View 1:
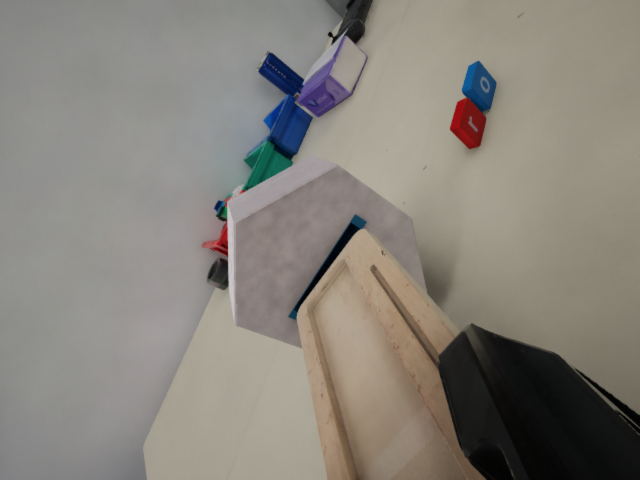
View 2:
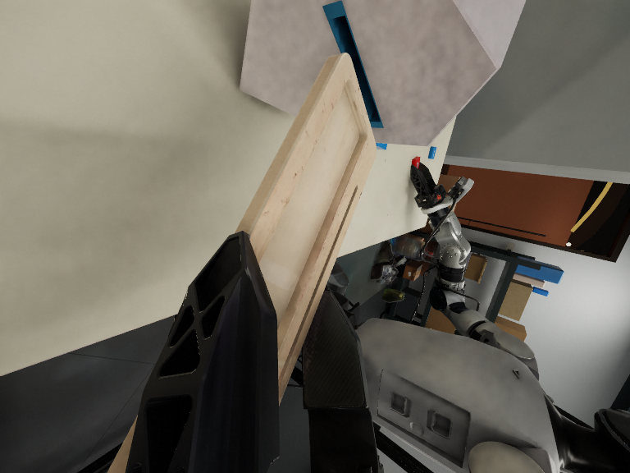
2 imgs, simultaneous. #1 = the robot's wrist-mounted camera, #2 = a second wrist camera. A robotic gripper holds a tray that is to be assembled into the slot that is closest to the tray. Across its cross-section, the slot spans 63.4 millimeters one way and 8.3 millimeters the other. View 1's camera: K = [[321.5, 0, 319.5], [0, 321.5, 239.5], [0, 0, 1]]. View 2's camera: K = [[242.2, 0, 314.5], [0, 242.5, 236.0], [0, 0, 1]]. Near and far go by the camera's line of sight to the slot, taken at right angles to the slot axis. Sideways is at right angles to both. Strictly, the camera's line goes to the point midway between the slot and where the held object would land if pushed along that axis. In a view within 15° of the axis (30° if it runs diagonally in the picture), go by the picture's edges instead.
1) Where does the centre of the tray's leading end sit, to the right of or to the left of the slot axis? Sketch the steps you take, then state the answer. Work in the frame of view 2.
Leading end at (359, 109), slot at (359, 80)
Gap along the axis ≈ 15.7 mm
Pushed straight in, it lands at (370, 84)
Its miss has a component of 11.6 px right
Scale that way ≈ 1.87 px/mm
Offset = 11.6 / 1.87 = 6.2 mm
=> Right

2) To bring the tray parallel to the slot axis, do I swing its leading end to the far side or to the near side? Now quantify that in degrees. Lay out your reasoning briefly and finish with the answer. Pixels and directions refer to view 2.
If it were straight, the tray would be seen about 54° from end-on
It's seen about 45° from end-on
Its tail end leans 54 - 45 = 9° to the near side, so its leading end points to the far side
=> Near side, 9°
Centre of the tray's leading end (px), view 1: (332, 273)
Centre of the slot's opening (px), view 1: (327, 269)
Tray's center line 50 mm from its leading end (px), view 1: (358, 333)
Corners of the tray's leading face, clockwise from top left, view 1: (358, 228), (369, 235), (308, 314), (297, 309)
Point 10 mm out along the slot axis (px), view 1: (333, 277)
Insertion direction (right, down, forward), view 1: [-0.33, -0.34, 0.88]
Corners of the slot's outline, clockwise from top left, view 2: (328, 19), (345, 15), (380, 122), (368, 121)
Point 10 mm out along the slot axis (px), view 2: (352, 95)
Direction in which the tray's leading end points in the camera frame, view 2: [0.38, -0.88, 0.27]
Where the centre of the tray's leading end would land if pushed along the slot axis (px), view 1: (322, 262)
